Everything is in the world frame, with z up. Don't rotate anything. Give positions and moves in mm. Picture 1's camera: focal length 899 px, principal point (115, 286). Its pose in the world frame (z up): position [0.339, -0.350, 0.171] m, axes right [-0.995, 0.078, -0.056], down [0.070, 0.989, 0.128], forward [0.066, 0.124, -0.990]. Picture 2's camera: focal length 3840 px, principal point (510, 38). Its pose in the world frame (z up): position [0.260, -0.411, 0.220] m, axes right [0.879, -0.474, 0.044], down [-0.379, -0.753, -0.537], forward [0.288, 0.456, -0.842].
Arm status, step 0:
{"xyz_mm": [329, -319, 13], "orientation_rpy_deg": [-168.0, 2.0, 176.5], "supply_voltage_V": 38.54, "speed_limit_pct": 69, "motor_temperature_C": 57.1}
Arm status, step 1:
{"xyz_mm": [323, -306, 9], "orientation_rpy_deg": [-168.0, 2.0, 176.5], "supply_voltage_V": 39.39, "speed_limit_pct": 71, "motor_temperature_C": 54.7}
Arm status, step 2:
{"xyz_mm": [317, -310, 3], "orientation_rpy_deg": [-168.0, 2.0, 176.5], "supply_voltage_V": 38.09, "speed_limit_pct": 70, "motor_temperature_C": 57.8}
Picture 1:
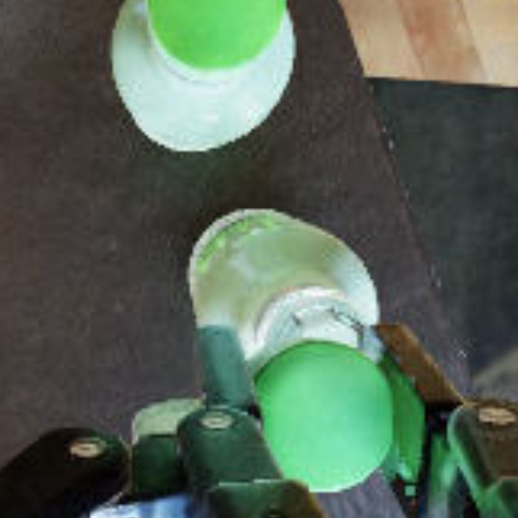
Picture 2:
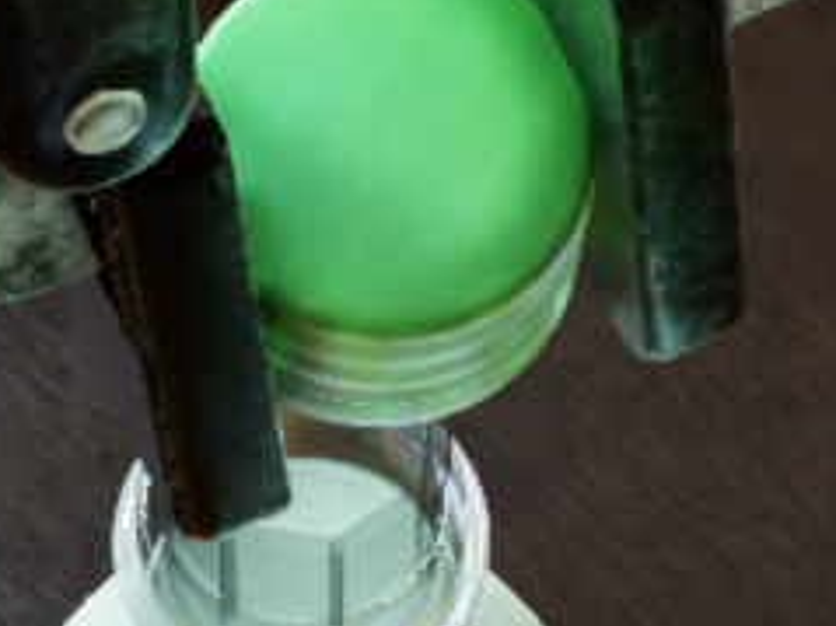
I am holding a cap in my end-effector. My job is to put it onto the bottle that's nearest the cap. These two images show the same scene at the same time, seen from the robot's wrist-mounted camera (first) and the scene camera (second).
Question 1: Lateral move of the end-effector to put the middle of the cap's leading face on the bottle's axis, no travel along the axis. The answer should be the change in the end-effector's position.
[-8, -5, 0]
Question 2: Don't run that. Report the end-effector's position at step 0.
[329, -319, 13]
